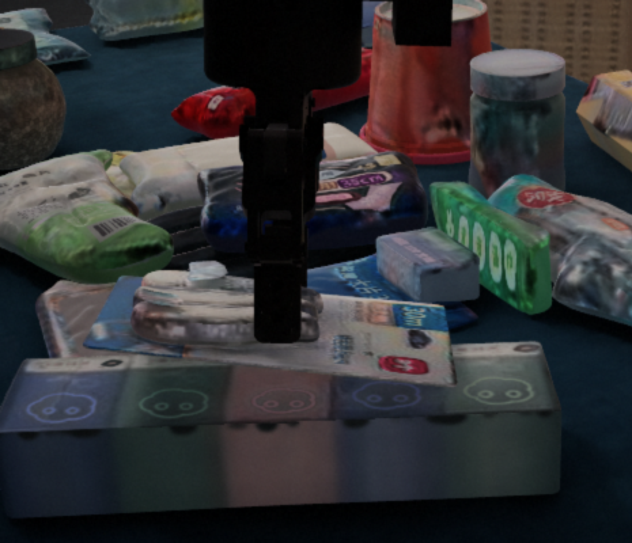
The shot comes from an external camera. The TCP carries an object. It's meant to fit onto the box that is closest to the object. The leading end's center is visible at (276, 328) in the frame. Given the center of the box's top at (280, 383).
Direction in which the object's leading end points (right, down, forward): [-0.11, 0.96, 0.26]
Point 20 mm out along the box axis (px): (277, 348)
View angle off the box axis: 61°
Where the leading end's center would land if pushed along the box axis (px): (279, 378)
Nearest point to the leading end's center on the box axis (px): (276, 333)
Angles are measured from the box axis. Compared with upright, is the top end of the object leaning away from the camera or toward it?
away
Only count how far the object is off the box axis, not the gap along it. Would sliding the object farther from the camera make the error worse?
Yes
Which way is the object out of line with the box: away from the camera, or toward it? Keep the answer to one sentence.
It is out of line away from the camera.
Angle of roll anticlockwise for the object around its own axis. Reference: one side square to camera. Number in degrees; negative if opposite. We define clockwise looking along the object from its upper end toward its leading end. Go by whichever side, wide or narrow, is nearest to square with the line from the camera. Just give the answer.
-2
